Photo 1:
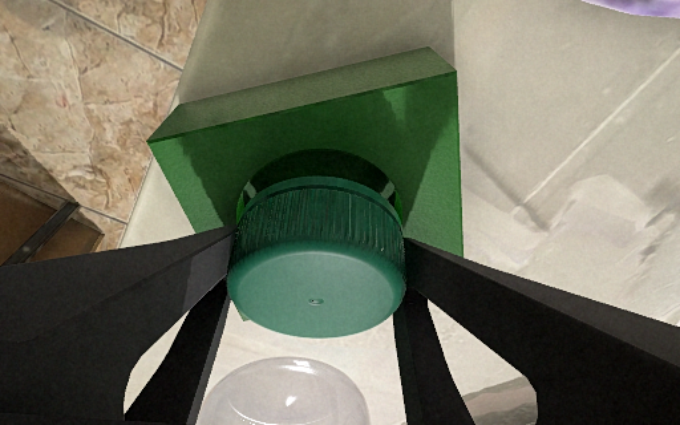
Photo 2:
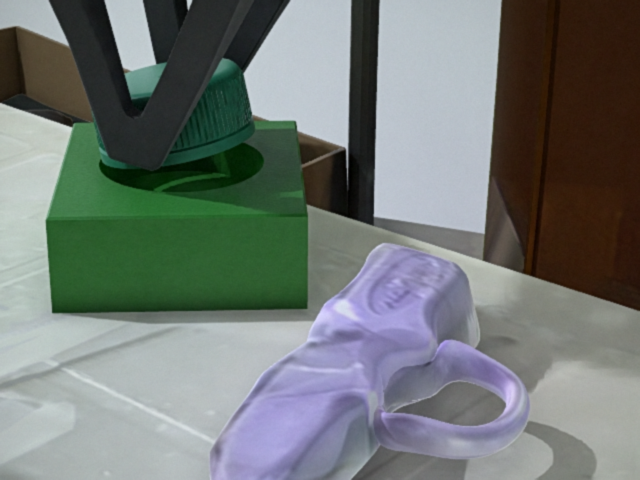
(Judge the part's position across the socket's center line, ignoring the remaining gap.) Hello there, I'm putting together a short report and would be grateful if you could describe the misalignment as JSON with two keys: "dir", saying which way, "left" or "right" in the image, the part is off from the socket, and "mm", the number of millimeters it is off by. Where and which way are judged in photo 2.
{"dir": "left", "mm": 1}

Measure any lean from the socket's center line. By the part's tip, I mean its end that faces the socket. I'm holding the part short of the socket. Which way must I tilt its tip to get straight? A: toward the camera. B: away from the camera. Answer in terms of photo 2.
B

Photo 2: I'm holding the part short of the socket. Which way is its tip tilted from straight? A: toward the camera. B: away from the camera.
A

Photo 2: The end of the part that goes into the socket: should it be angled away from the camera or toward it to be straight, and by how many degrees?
Away from the camera, 6°

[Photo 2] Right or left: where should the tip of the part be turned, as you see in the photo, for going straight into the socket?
left

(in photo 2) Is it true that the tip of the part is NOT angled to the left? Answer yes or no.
yes
